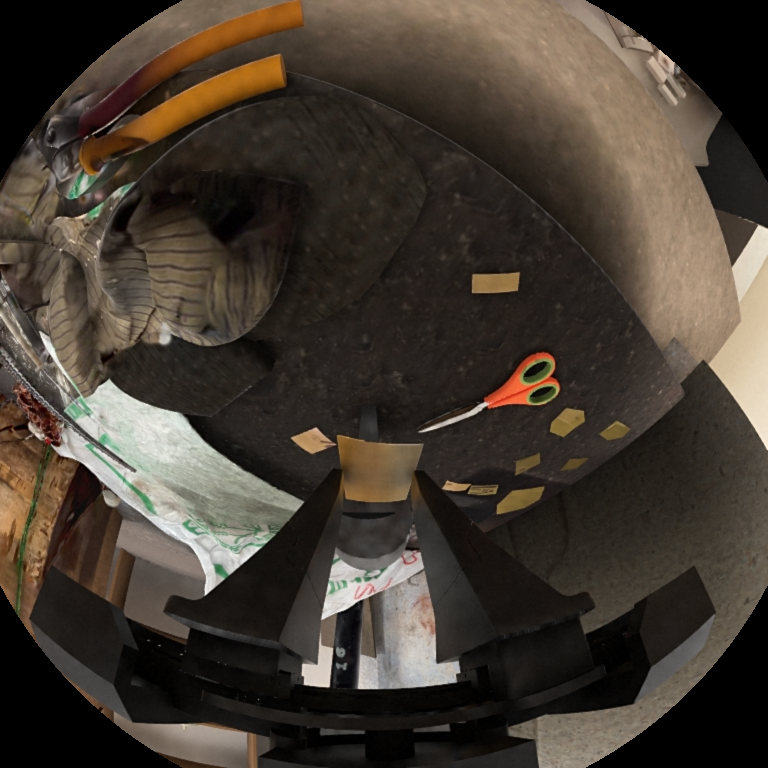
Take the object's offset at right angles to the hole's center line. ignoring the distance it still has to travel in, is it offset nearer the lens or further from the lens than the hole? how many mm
nearer the lens, 4.1 mm
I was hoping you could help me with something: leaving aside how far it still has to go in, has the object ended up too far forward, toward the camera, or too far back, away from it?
forward
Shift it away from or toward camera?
Away
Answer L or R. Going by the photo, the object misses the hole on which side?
R
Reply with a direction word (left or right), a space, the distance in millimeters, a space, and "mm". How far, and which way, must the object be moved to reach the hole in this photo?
left 4.9 mm
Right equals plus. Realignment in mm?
-4.9 mm
